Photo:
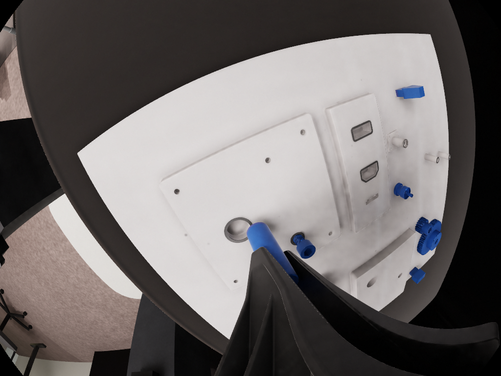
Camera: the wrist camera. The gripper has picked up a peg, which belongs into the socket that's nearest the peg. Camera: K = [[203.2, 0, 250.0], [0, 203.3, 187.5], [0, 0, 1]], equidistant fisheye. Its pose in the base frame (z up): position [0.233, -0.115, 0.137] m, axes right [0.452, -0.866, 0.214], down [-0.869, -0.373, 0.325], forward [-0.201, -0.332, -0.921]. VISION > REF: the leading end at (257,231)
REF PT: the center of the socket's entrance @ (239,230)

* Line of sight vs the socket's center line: 32°
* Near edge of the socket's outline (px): (234,220)
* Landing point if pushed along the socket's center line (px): (255,226)

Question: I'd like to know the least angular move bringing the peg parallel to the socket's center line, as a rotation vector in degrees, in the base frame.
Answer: [-4, 3, 0]

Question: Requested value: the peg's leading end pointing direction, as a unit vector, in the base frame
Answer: [0.05, 0.07, -1.00]

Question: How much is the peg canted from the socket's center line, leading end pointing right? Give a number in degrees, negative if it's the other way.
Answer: -1

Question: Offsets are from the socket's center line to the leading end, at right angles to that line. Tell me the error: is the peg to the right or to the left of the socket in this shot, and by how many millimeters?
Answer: To the right, 12 millimeters

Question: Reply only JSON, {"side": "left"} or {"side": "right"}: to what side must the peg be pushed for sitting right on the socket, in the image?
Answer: {"side": "left"}

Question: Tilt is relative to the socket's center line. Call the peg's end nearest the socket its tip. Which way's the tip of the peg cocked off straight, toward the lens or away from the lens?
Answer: Toward
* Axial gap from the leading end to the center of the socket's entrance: 0.7 cm
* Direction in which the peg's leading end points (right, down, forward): [-0.25, -0.39, 0.88]

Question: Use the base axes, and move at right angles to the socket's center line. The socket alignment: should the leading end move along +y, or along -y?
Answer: +y
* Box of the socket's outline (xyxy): [226, 220, 250, 240]
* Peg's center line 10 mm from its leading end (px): (261,240)
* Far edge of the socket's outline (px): (242,239)
